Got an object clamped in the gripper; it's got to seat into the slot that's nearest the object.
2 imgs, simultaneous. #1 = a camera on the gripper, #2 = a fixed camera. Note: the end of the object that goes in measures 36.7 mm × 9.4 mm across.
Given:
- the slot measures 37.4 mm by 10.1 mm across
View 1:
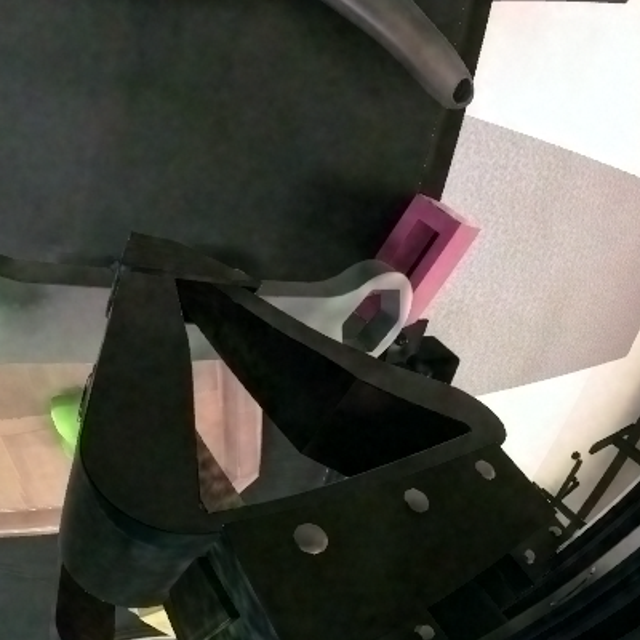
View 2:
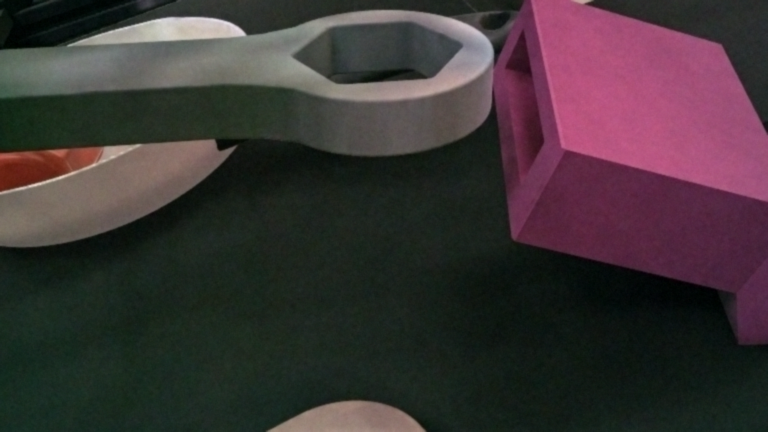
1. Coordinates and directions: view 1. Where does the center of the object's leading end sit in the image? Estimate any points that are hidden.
(396, 314)

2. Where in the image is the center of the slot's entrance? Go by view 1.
(401, 266)

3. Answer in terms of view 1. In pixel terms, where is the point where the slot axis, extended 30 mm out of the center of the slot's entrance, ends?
(371, 268)

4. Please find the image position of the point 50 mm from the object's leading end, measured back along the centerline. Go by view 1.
(288, 317)

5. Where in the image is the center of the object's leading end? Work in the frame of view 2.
(490, 69)

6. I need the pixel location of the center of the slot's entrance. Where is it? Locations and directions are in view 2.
(522, 101)

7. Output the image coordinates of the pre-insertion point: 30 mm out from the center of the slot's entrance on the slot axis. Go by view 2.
(367, 60)

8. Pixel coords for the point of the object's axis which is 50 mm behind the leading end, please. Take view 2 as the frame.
(183, 87)

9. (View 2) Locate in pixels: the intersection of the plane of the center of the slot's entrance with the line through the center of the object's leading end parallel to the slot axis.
(556, 87)

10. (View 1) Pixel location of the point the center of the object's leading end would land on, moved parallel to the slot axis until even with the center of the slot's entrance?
(407, 310)

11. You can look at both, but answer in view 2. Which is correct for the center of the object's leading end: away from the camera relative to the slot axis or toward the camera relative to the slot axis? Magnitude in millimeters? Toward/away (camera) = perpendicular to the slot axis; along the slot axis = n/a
toward, 16.3 mm

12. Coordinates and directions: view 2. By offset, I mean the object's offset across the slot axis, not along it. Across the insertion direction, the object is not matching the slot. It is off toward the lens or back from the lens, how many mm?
Toward the lens, 16.3 mm.

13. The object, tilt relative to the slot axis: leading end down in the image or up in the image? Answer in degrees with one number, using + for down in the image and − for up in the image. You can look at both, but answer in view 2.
-18

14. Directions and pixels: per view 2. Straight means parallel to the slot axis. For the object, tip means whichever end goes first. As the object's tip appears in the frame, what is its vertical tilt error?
Tip tilted up

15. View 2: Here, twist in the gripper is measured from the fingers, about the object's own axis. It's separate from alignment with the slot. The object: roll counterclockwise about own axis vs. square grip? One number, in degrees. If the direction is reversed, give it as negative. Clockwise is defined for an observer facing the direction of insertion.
10

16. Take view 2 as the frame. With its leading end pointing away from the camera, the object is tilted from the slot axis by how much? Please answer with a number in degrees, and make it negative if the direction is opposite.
-2

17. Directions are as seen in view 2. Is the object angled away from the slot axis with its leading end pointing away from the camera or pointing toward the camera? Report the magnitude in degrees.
toward, 2°

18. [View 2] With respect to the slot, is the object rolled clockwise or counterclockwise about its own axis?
counterclockwise

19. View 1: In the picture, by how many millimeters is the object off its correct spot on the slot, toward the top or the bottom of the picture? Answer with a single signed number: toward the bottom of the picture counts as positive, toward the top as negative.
+16.7 mm
